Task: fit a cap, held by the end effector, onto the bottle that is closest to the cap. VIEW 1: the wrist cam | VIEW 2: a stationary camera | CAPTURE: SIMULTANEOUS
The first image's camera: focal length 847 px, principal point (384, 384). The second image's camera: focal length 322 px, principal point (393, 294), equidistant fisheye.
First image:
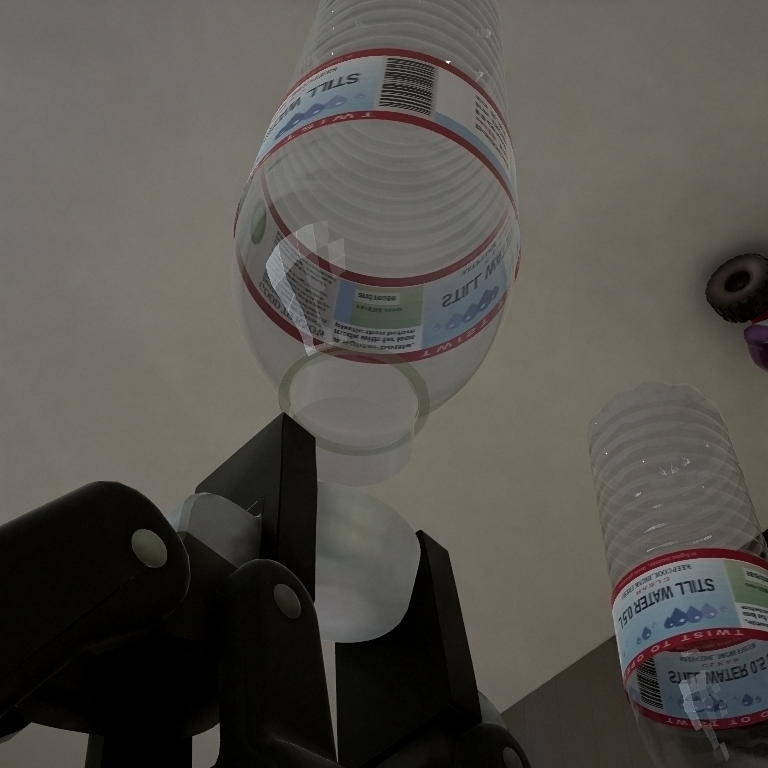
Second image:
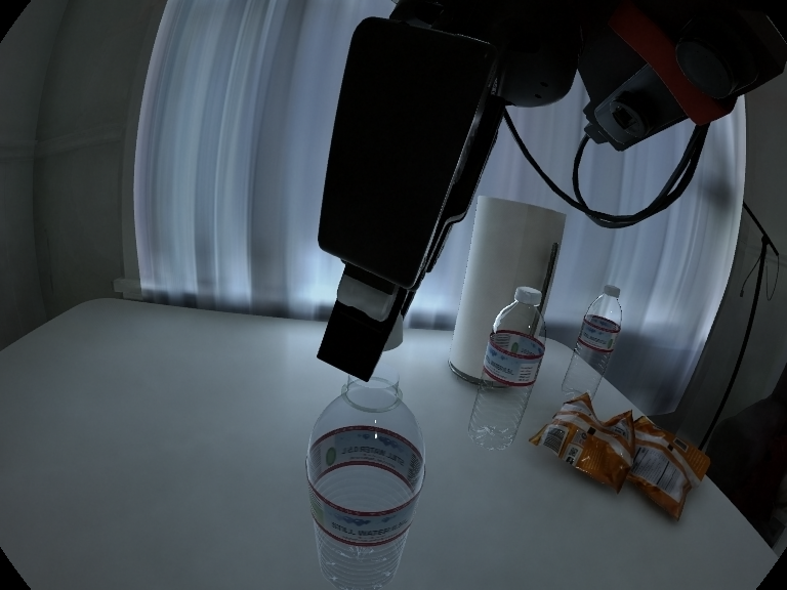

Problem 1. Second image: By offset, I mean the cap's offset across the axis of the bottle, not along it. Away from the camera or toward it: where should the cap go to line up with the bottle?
Away from it
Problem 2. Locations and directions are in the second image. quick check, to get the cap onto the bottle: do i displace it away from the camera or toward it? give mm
away from the camera, 1.6 mm
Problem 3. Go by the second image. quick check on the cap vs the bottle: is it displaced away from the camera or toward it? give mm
toward the camera, 1.6 mm
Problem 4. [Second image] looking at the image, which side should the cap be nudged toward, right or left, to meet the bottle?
right
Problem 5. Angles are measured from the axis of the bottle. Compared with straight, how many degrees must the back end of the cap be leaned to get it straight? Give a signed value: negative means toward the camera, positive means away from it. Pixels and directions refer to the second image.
-5°
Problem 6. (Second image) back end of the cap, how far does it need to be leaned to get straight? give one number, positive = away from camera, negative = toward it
-5°
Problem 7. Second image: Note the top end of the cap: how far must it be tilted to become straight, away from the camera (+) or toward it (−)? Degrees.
-5°
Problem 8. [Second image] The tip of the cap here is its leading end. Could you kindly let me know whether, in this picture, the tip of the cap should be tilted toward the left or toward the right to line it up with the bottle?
The tip should be tilted toward the left.
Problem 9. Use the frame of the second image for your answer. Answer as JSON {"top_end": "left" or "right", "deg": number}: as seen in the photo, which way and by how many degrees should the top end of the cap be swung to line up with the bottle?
{"top_end": "right", "deg": 5}
